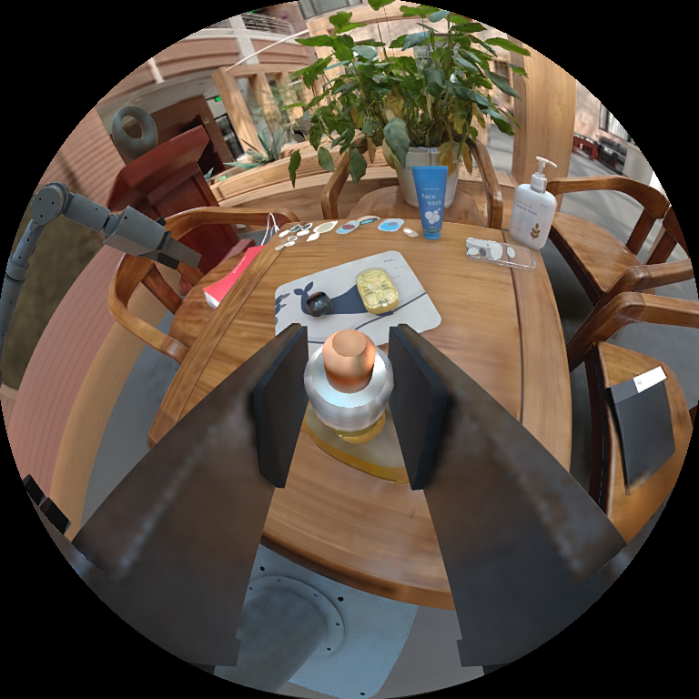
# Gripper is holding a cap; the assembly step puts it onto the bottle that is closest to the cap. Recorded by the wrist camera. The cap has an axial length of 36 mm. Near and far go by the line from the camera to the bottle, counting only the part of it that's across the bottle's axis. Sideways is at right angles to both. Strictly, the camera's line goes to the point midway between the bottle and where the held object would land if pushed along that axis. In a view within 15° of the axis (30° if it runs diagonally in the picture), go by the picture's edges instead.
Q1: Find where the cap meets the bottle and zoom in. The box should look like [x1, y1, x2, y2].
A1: [250, 320, 390, 460]
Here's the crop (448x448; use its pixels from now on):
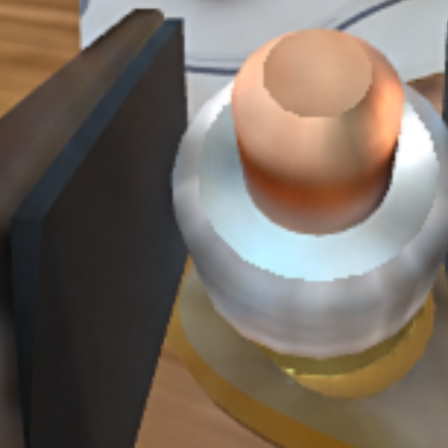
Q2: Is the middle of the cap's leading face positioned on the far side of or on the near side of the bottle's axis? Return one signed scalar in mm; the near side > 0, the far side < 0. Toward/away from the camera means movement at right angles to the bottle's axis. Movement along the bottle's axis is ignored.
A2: -3.4
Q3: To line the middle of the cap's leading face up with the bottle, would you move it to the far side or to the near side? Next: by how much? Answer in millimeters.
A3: near side, 3.4 mm
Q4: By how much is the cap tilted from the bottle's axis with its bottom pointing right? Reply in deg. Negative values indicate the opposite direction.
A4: -11
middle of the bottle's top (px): (328, 282)
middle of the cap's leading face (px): (317, 238)
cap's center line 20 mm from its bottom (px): (317, 162)
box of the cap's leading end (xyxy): [195, 131, 441, 358]
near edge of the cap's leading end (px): (381, 343)
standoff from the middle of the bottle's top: 5.9 mm
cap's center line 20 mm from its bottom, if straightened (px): (275, 166)
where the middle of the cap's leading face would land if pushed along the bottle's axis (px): (327, 254)
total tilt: 13°
